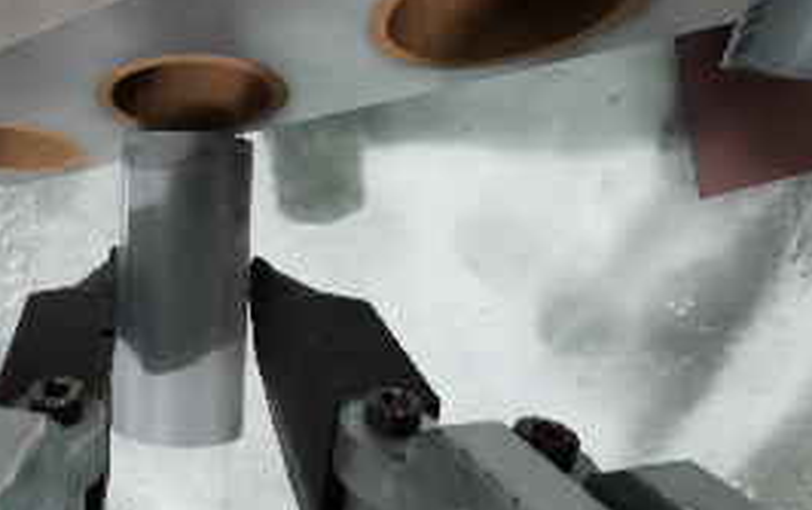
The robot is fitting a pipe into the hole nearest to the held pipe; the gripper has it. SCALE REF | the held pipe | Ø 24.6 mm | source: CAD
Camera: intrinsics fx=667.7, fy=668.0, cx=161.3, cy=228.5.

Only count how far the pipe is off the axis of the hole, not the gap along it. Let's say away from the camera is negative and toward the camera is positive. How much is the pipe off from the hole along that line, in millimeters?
-14 mm
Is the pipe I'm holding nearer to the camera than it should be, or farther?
It's farther than it should be.
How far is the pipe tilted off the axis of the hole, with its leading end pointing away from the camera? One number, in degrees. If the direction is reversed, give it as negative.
-11
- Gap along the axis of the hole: 3 mm
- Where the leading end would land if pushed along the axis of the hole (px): (188, 127)
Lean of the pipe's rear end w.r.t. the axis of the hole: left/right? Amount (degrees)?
Left, 1°
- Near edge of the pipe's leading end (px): (187, 131)
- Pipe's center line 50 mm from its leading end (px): (177, 410)
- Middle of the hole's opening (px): (191, 98)
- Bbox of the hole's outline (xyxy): [109, 61, 273, 128]
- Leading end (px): (188, 142)
